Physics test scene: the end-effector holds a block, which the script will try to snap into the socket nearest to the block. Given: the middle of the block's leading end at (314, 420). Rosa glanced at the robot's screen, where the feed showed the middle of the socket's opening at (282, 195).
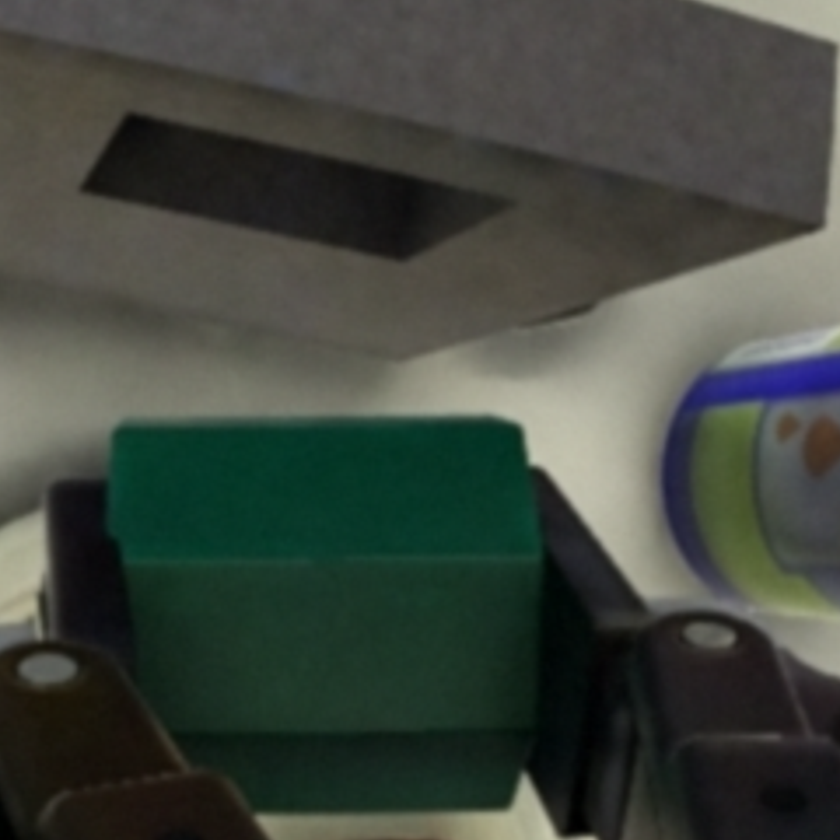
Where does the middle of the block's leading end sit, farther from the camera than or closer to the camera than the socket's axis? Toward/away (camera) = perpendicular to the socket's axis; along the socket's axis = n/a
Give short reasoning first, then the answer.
Leading end at (314, 420), socket at (282, 195)
Gap along the axis ≈ 24.6 mm
Pushed straight in, it lands at (353, 183)
Its miss has a component of 23.4 px closer to the camera
Scale that way ≈ 2.29 px/mm
Offset = 23.4 / 2.29 = 10.2 mm
Answer: closer
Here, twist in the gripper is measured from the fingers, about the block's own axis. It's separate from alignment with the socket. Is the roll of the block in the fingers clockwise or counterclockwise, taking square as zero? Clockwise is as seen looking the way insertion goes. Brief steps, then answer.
Across its leading end, its midline runs from (115, 422) to (510, 418)
Square in the fingers, that would run from (115, 423) to (504, 417)
So it's rolled about 7° counterclockwise
Answer: counterclockwise
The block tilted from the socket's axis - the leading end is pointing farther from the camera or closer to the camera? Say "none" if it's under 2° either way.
closer
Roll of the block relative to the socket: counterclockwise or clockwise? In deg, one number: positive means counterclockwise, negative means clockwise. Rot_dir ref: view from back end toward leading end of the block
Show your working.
Across its leading end, its midline runs from (115, 422) to (510, 418)
Matched to the socket, that would run from (116, 424) to (500, 416)
So it's rolled about 11° counterclockwise
Answer: +11
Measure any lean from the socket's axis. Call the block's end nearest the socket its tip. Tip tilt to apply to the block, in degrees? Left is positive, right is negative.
-10°
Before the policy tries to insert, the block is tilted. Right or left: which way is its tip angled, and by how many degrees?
Left, 10 degrees
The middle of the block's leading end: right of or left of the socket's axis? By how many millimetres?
right, 7.2 mm
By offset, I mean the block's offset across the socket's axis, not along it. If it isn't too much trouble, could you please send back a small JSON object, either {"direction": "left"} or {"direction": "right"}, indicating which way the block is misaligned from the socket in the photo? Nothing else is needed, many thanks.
{"direction": "right"}
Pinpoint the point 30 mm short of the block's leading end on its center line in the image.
(311, 715)
